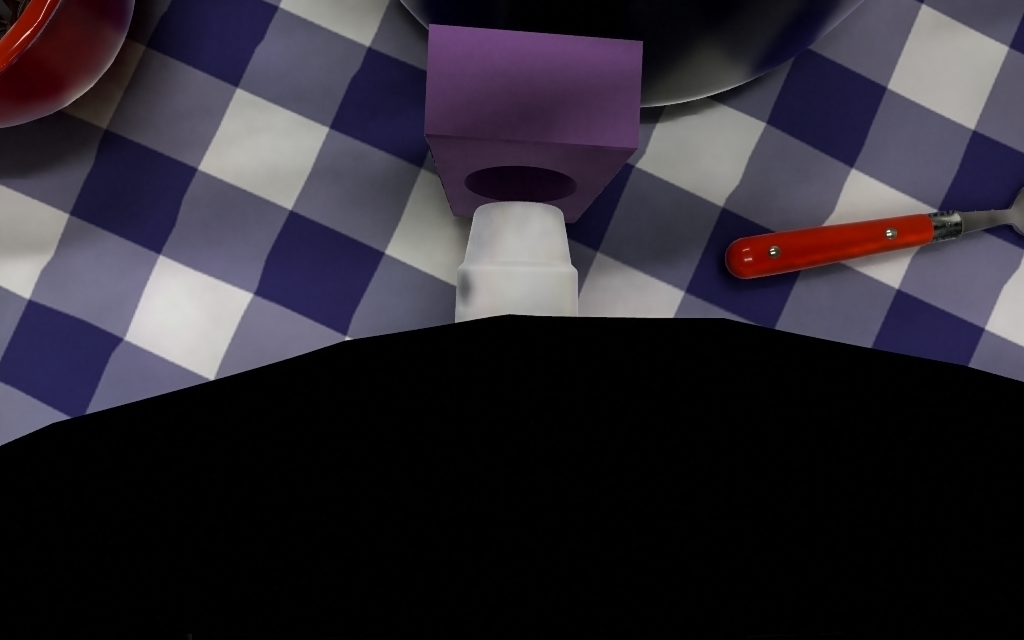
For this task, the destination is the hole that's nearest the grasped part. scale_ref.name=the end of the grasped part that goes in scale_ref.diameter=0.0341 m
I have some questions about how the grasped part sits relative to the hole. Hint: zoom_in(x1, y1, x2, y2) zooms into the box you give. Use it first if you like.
zoom_in(390, 110, 590, 310)
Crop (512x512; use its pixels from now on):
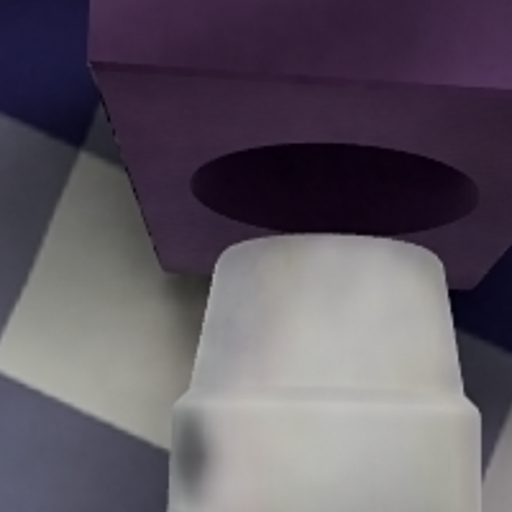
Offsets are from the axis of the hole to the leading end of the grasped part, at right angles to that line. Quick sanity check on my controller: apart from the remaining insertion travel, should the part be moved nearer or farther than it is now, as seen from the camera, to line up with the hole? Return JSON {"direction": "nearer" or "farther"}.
{"direction": "farther"}
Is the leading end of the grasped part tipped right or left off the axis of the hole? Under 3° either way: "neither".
neither
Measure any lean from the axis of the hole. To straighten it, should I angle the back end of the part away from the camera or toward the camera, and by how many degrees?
Toward the camera, 5 degrees
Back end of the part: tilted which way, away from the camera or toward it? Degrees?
Away from the camera, 5°
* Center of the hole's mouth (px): (334, 196)
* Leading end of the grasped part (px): (330, 249)
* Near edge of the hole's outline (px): (337, 143)
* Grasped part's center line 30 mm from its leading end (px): (324, 484)
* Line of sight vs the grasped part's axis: 80°
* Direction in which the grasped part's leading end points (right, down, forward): [0.02, -1.00, -0.09]
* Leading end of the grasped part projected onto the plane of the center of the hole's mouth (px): (333, 189)
